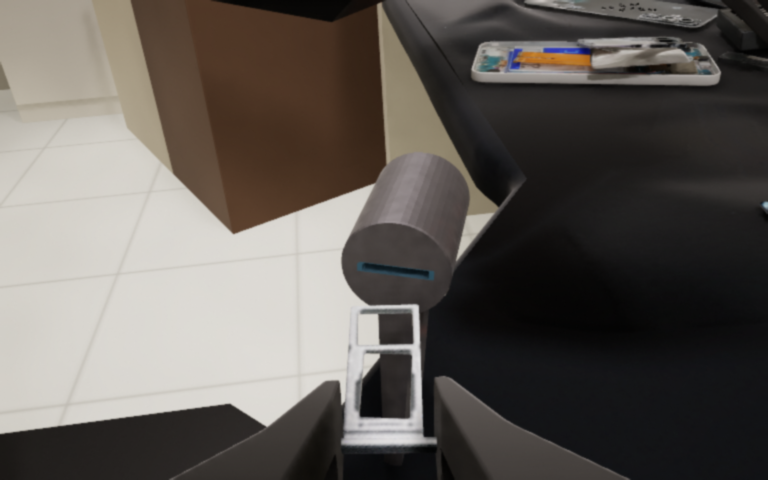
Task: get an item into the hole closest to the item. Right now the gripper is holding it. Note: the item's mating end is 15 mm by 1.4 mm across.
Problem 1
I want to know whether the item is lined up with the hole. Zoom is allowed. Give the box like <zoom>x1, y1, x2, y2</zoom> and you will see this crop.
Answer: <zoom>160, 140, 470, 450</zoom>
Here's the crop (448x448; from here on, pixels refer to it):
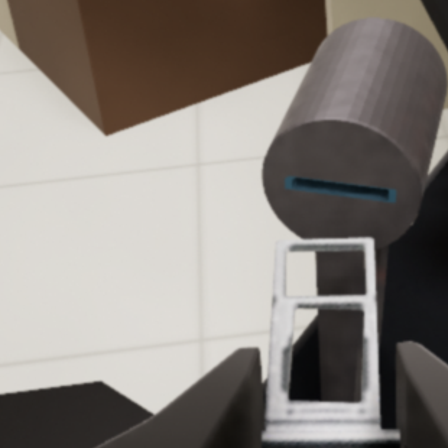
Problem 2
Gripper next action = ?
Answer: Tilt the item's tail end 15.9° left and 12.6° to the near side, pivoting on its leading end. Move the item 0.5 mm to the far side. Then push it straight in.
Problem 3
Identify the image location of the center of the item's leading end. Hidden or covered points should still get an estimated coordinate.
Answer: x=324, y=240
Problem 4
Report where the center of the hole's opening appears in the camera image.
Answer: x=339, y=189
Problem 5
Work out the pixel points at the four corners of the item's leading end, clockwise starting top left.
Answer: x=275, y=238, x=373, y=236, x=373, y=241, x=276, y=243
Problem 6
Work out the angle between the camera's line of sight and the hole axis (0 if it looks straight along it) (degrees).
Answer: 36.8°
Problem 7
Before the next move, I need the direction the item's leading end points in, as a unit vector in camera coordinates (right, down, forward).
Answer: [0.00, -0.75, 0.66]
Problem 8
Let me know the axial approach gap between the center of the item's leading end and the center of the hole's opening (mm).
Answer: 14.0 mm
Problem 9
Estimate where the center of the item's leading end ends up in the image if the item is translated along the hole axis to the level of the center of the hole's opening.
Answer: x=343, y=187
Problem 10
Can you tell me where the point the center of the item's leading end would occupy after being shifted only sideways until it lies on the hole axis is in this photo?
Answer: x=321, y=241
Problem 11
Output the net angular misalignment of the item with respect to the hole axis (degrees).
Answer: 20.2°
